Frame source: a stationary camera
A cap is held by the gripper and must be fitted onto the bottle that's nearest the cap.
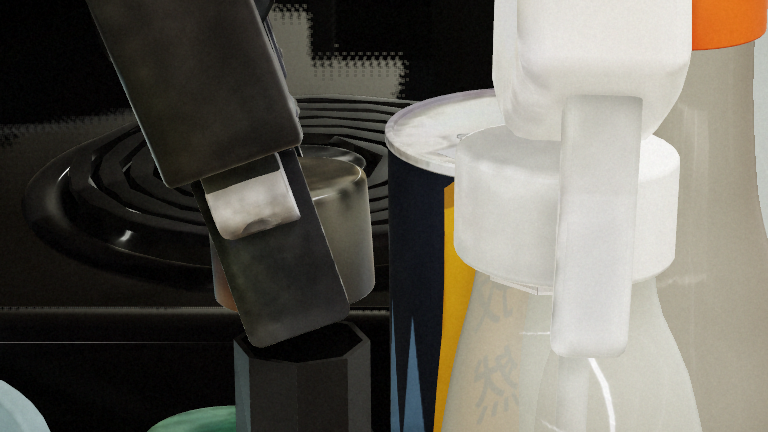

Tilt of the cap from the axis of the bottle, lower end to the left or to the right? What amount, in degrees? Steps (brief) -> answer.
Lower end at (295, 290)
10 mm back along its center line: (292, 245)
If it were straight, that would be at (294, 245)
The difference has a component of 2.2 px to the left
At about 4.79 px/mm, that's 2.2 / 4.79 = 0.5 mm
Its top leans asin(0.5 / 10) = 3° that way, so its lower end points to the right
Final answer: Right, 3°
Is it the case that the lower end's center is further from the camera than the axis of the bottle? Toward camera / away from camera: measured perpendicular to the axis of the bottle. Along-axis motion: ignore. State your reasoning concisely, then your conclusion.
Lower end at (295, 290), bottle at (300, 339)
Gap along the axis ≈ 7.9 mm
Pushed straight on, it lands at (295, 325)
Its miss has a component of 14.0 px further from the camera
Scale that way ≈ 1.76 px/mm
Offset = 14.0 / 1.76 = 8.0 mm
Final answer: Yes
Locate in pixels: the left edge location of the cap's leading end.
(214, 295)
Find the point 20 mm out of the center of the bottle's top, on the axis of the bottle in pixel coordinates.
(299, 249)
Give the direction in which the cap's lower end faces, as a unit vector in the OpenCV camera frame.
[0.06, 0.95, 0.31]
